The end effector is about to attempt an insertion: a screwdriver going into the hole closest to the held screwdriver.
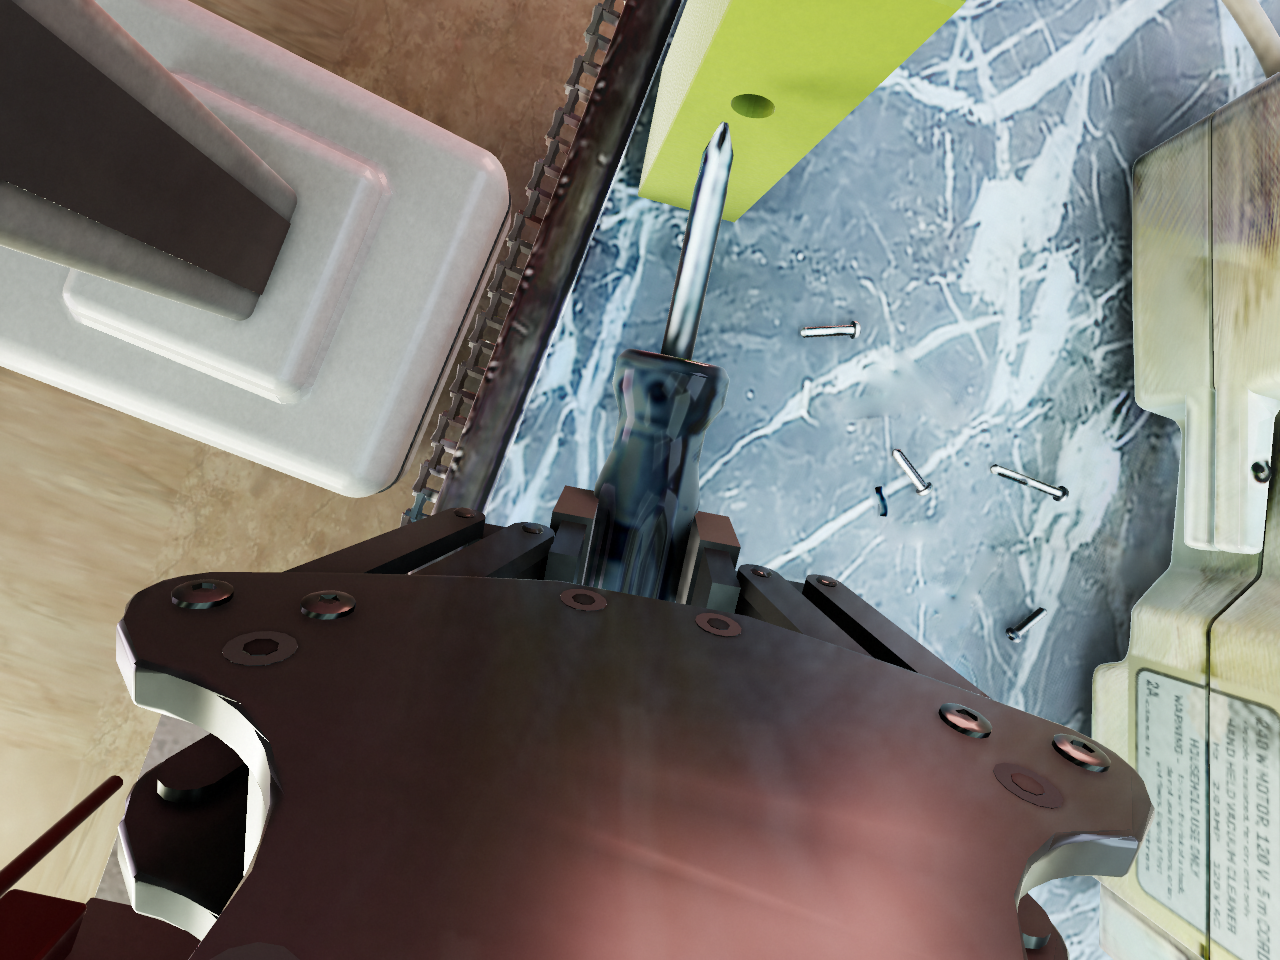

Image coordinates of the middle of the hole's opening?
[752, 106]
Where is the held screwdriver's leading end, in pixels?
[724, 123]
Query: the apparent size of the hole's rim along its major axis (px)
45 px
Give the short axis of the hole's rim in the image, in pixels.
24 px
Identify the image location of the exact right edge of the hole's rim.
[775, 110]
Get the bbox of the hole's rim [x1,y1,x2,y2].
[730, 93, 775, 118]
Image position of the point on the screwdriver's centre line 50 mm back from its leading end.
[664, 410]
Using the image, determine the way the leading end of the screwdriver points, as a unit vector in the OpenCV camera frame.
[0.20, -0.96, -0.18]
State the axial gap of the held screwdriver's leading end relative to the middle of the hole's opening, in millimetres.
7.0 mm
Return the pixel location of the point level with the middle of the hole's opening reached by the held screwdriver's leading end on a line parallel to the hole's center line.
[733, 81]
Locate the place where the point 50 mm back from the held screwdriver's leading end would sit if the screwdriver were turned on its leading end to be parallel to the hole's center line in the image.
[665, 411]
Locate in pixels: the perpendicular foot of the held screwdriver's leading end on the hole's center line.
[744, 145]
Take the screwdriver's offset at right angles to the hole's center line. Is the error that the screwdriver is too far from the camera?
No
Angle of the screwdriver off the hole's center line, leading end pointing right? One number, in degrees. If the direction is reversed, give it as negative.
0
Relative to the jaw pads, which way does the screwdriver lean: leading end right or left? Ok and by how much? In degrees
0 degrees
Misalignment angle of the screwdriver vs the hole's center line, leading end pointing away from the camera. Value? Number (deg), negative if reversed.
-7
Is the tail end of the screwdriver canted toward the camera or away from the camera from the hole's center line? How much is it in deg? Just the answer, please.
away, 7 degrees
